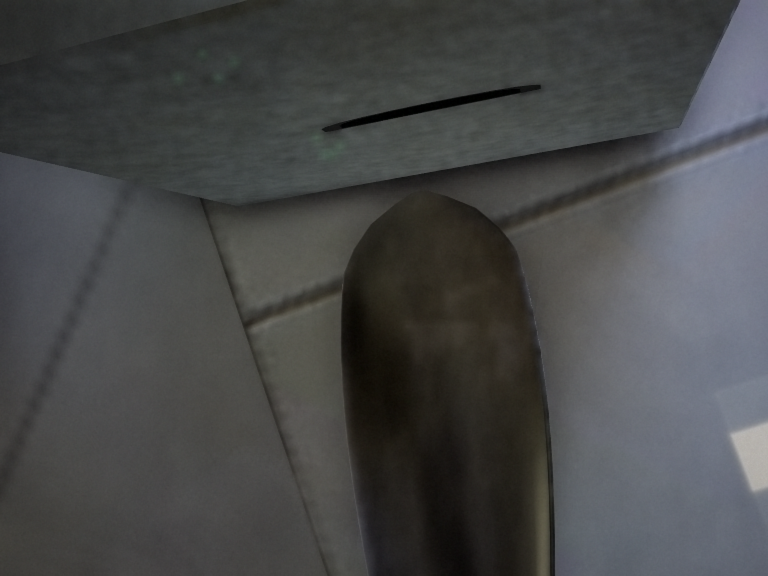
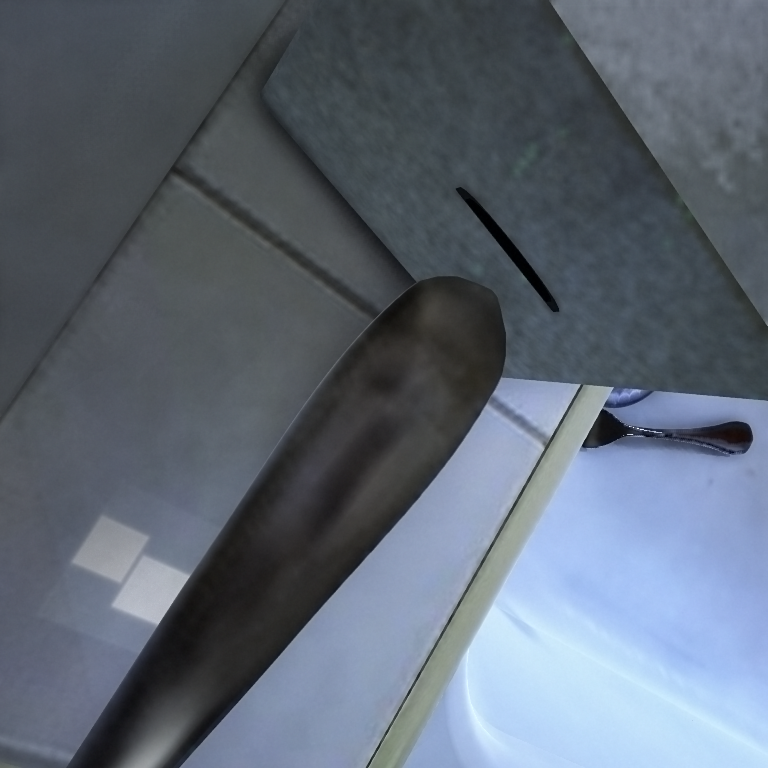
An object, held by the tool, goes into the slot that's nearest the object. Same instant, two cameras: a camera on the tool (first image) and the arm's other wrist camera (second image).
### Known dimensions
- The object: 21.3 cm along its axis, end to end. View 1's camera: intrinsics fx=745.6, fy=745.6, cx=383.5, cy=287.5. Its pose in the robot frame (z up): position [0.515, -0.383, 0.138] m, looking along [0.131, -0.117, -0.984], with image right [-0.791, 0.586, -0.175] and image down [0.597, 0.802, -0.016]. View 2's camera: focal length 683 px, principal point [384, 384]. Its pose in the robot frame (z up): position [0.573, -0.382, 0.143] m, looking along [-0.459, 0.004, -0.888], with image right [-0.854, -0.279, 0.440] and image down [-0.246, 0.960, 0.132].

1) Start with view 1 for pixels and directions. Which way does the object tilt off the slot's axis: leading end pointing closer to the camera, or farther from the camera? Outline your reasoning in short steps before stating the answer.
If it were straight, the object would be seen about 81° from end-on
It's seen about 73° from end-on
Its tail end leans 81 - 73 = 8° closer to the camera, so its leading end points farther from the camera
Answer: Farther

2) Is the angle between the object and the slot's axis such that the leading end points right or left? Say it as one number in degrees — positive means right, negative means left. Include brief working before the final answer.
Leading end at [418, 193]
30 mm back along its center line: [450, 480]
If it were straight, that would be at [454, 474]
The difference has a component of 3.8 px left
At about 9.75 px/mm, that's 3.8 / 9.75 = 0.4 mm
Its tail end leans asin(0.4 / 30) = 1° that way, so its leading end points right
Answer: 1

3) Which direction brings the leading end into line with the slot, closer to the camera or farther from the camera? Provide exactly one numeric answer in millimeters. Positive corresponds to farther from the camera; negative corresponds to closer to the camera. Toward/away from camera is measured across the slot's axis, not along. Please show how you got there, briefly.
View 1: leading end at [418, 193], slot at [425, 107]
View 2: leading end at [490, 293], slot at [512, 251]
Let g be the gap along the axis, d the offset away from view 1's camera, and s the offset to the right in view 1
s ≈ -2.0 mm
In view 1 it looks 8.7 mm out along the axis: 0.96 g + 0.26 d = 8.7
In view 2 it looks 1.8 mm across the axis (right is positive): -0.51 d + 0.86 s = 1.8
Solving: g = 10.9 mm, d = -6.9 mm
Answer: 6.9

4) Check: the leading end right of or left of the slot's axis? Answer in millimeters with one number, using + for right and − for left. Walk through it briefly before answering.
Leading end at [418, 193], slot at [425, 107]
Gap along the axis ≈ 11.0 mm
Pushed straight in, it lands at [405, 92]
Its miss has a component of 17.8 px left
Scale that way ≈ 8.94 px/mm
Offset = 17.8 / 8.94 = 2.0 mm
Answer: -2.0

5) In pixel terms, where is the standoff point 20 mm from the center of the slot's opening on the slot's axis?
[447, 277]

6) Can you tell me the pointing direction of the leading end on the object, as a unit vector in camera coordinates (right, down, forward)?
[-0.10, -0.98, 0.17]

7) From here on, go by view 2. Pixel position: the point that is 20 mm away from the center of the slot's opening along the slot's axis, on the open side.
[431, 339]

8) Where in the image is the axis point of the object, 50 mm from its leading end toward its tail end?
[267, 576]

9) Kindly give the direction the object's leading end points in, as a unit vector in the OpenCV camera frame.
[0.59, -0.73, 0.34]

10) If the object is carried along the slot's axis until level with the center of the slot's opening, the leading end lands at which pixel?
[536, 242]

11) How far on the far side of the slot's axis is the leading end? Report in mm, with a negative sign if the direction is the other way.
-7.0
